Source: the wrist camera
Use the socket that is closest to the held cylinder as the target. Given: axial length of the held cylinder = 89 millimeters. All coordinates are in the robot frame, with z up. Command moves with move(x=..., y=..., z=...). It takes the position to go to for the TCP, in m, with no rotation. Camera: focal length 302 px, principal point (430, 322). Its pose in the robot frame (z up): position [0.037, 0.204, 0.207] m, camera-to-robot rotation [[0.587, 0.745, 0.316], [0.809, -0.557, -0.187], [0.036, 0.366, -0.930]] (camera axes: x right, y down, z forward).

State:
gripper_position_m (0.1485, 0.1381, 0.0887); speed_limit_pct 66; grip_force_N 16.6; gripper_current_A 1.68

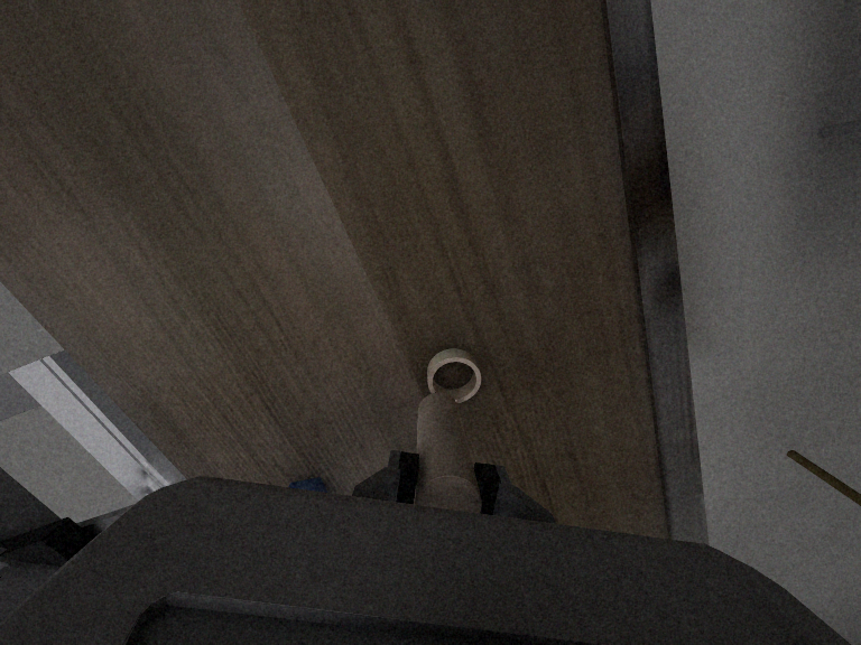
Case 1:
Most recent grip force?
16.6 N
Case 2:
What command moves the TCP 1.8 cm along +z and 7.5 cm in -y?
move(x=0.1485, y=0.0631, z=0.1067)
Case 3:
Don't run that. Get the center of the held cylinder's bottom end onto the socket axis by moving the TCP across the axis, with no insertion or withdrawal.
move(x=0.1424, y=0.1582, z=0.0887)
